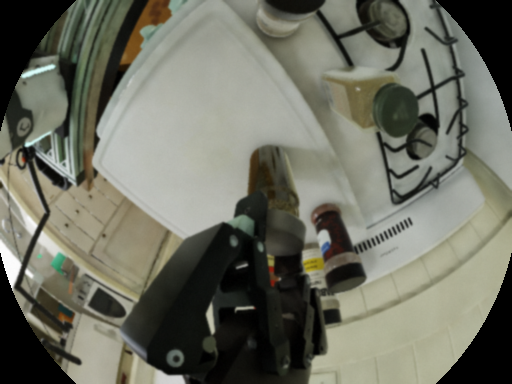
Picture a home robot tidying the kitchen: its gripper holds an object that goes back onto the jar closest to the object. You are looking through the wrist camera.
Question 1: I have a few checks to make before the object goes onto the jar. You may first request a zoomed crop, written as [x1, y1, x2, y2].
[210, 140, 320, 250]
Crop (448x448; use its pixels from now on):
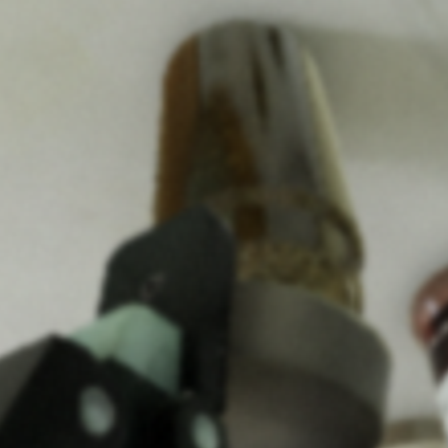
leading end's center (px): (264, 354)
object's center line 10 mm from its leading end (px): (254, 404)
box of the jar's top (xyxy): [159, 239, 365, 378]
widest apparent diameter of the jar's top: 206 px
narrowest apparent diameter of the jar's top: 139 px
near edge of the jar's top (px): (255, 238)
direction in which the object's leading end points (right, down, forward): [0.23, -0.74, 0.63]
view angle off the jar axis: 48°
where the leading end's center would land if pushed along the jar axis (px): (261, 308)
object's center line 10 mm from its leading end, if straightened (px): (268, 400)
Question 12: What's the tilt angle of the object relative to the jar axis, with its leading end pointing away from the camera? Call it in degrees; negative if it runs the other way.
-8
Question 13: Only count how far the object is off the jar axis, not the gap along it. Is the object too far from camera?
No
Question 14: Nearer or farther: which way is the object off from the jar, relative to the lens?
Nearer
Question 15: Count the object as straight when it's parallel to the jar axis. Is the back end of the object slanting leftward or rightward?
It slants leftward.
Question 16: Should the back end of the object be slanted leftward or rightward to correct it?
It should be slanted rightward.
